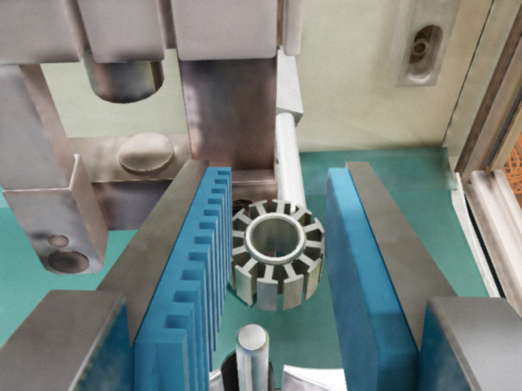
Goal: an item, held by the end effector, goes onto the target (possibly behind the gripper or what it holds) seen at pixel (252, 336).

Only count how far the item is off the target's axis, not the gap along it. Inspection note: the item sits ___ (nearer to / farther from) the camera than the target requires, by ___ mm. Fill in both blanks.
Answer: Farther from, 2.1 mm
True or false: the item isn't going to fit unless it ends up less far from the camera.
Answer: True
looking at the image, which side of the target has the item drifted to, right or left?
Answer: right
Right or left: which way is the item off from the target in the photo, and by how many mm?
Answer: Right, 4.4 mm
